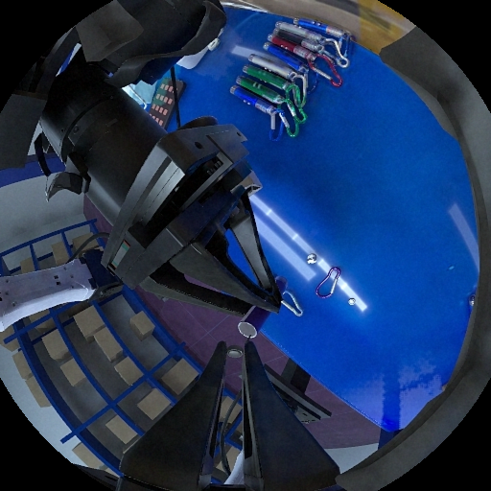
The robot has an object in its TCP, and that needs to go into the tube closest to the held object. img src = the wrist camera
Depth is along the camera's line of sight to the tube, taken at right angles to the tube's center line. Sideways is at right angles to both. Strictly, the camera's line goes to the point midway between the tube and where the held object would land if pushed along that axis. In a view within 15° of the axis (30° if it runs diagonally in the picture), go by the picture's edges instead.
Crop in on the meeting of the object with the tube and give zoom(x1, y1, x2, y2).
zoom(200, 300, 300, 400)
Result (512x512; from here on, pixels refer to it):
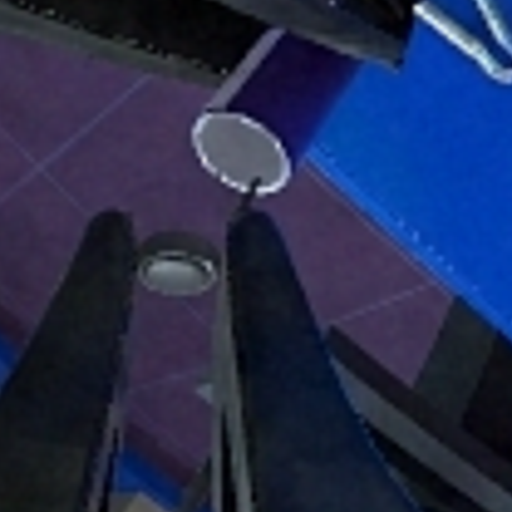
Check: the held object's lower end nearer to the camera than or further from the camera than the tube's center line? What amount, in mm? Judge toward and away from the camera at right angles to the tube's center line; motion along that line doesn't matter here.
3.7 mm further
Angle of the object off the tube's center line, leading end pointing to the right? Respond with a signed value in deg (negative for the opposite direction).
-26.1
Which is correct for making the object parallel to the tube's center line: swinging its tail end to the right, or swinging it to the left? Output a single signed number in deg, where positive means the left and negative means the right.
26.1
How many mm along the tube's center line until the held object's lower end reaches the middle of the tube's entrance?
13.5 mm
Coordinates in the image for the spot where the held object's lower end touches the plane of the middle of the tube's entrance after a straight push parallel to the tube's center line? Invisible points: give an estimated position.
(238,175)
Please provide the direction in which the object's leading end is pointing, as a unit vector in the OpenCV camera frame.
[0.02, -0.39, 0.92]
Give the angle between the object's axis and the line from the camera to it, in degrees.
54.3
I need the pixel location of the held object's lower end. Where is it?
(178,252)
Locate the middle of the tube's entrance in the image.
(240,153)
